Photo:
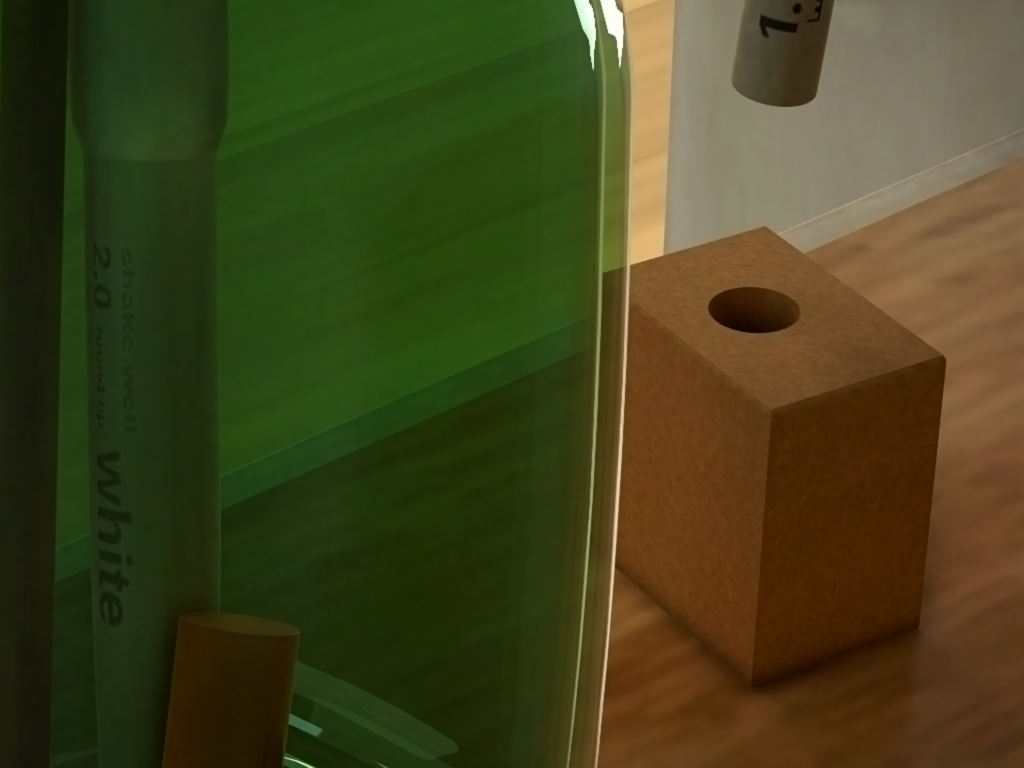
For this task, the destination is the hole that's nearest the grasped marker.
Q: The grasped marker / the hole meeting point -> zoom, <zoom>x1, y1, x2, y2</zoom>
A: <zoom>460, 0, 960, 500</zoom>
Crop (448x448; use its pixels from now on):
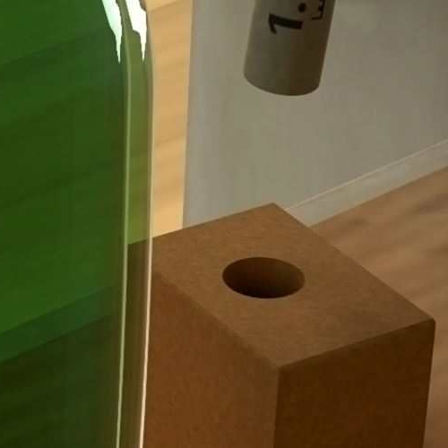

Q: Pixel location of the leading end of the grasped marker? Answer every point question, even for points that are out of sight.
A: x=280, y=78

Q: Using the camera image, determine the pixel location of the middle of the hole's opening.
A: x=263, y=277

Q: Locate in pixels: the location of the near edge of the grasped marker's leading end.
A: x=279, y=95

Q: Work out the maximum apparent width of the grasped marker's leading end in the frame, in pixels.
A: 78 px

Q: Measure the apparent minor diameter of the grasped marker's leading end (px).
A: 34 px

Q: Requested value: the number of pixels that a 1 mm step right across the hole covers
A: 6.9

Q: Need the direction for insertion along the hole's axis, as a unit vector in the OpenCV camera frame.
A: [-0.03, 0.85, 0.52]

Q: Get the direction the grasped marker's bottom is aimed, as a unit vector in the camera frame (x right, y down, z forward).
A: [-0.13, 0.84, 0.52]

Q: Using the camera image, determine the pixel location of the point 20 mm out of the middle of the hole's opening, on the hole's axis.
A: x=272, y=155

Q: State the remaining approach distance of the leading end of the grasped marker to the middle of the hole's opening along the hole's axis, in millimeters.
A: 29.8 mm

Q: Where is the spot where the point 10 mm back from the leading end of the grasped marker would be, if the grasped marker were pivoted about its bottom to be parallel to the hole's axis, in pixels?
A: x=285, y=14

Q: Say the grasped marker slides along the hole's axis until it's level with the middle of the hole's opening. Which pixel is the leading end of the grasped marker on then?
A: x=268, y=260

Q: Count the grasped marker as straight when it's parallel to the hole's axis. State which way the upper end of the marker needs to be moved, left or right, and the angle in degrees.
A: Left, 6 degrees

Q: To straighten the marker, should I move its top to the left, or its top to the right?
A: Top to the left

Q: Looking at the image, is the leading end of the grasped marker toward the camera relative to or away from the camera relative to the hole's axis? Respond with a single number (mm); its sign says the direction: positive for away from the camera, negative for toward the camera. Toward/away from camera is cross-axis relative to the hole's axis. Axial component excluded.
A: 5.1

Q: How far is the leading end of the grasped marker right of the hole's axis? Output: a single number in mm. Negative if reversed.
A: 0.4
